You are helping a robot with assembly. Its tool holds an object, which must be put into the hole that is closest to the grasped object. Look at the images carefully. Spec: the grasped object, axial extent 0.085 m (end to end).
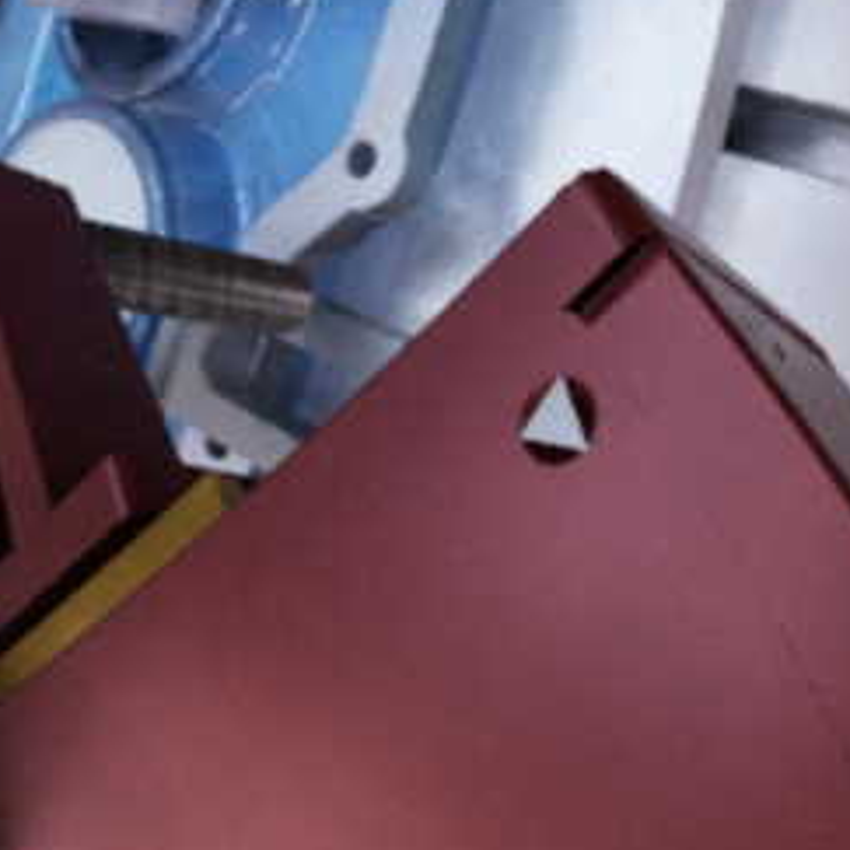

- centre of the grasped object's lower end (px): (285, 298)
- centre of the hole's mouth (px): (278, 383)
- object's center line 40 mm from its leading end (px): (153, 274)
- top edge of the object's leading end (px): (290, 264)
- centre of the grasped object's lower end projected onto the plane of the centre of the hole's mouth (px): (319, 305)

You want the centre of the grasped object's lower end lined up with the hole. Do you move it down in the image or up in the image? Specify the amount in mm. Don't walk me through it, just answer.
down, 19 mm

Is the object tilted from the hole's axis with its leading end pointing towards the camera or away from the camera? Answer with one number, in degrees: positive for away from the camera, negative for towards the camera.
1

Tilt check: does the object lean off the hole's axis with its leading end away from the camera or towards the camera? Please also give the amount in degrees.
away, 1 degree

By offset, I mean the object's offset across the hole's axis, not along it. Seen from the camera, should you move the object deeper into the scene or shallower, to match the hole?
Deeper

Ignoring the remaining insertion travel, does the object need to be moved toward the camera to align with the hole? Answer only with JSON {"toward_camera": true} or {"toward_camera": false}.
{"toward_camera": false}
